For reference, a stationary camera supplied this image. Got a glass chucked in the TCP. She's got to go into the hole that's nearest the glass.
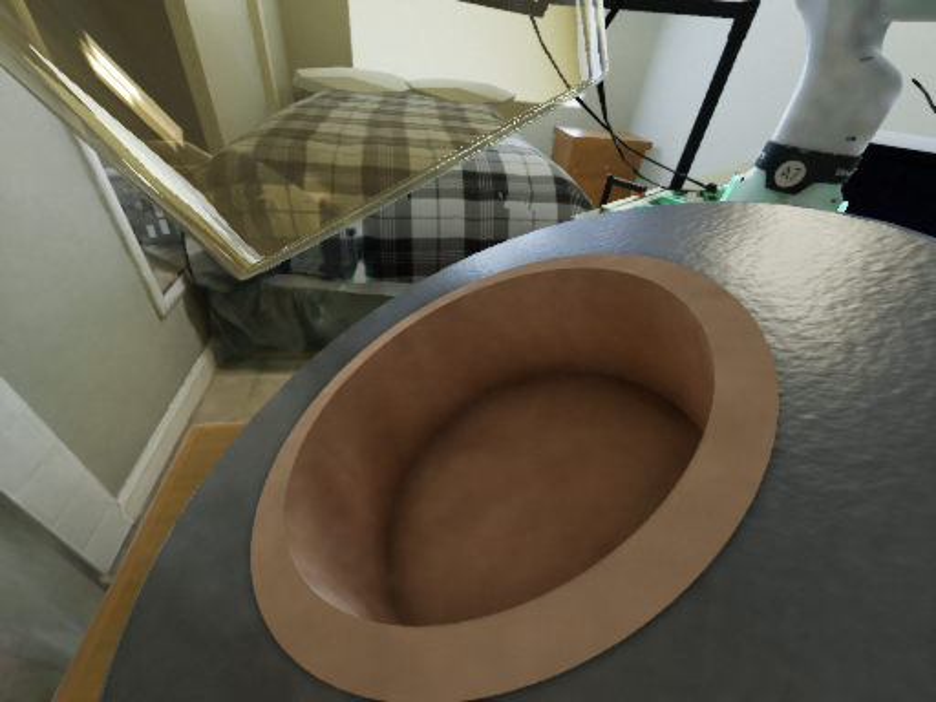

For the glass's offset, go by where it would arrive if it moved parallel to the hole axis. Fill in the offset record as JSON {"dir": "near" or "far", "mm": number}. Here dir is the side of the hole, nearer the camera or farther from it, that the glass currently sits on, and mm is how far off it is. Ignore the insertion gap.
{"dir": "far", "mm": 12}
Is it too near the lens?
No
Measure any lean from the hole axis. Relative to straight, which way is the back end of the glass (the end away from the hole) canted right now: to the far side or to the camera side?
Far side
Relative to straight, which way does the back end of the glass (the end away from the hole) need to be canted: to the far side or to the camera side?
Camera side
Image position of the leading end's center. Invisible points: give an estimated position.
(415, 182)
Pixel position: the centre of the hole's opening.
(467, 382)
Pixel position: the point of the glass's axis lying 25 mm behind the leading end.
(334, 22)
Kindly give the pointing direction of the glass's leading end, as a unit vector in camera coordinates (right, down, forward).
[0.44, 0.79, 0.44]
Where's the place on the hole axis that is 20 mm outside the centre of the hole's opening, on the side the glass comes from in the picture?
(419, 301)
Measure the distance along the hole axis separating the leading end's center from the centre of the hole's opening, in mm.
36 mm
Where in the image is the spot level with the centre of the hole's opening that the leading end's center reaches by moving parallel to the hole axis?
(493, 334)
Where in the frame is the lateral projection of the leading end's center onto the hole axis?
(368, 217)
